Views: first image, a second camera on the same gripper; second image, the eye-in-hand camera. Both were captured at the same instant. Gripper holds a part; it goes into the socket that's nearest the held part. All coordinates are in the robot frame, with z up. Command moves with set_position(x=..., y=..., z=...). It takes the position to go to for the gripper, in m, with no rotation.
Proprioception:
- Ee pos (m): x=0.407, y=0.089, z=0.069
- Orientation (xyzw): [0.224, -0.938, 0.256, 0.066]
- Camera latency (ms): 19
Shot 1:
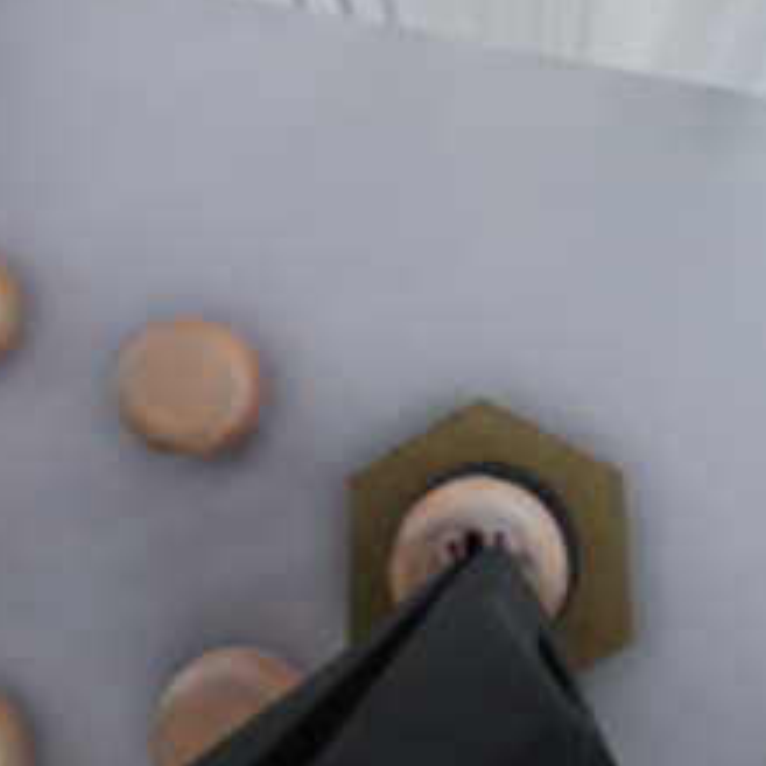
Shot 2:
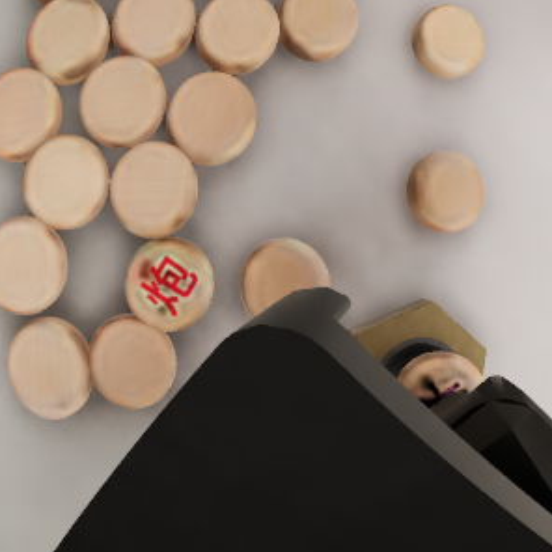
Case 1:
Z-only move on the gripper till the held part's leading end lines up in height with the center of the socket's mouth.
set_position(x=0.407, y=0.089, z=0.058)
